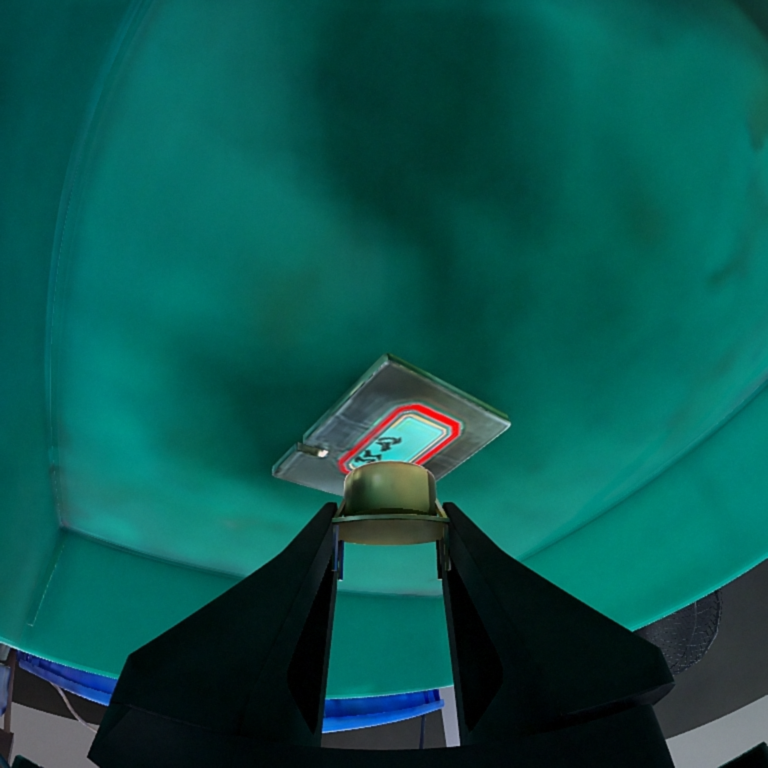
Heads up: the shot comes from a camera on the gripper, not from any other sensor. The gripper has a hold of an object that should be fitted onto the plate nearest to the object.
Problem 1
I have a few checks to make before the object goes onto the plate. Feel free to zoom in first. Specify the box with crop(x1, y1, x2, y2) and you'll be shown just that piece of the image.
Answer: crop(170, 250, 560, 640)
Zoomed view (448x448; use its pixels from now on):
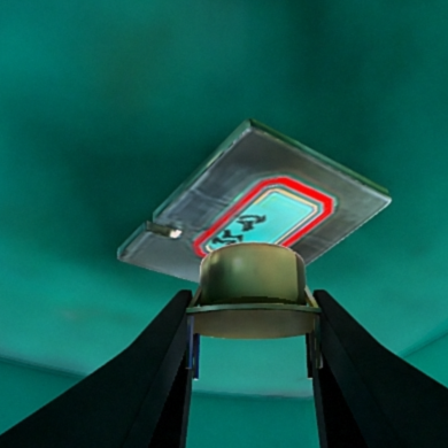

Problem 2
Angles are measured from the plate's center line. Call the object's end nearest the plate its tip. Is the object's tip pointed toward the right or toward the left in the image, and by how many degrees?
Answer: Toward the right, 7.6°

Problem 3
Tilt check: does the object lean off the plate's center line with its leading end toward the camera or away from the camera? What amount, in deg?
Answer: Toward, 7.7 degrees

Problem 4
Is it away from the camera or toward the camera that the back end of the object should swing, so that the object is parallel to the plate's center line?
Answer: Toward

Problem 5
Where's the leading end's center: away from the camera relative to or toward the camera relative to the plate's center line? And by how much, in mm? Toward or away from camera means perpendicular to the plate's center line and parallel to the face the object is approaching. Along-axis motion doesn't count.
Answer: 0 mm
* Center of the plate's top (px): (252, 233)
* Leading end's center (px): (252, 260)
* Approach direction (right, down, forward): [-0.12, -0.70, 0.71]
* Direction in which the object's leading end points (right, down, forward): [0.00, -0.80, 0.60]

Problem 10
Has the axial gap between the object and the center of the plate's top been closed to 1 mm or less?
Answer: No
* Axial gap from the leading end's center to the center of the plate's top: 8 mm
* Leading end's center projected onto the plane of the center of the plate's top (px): (248, 234)
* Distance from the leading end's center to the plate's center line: 1 mm
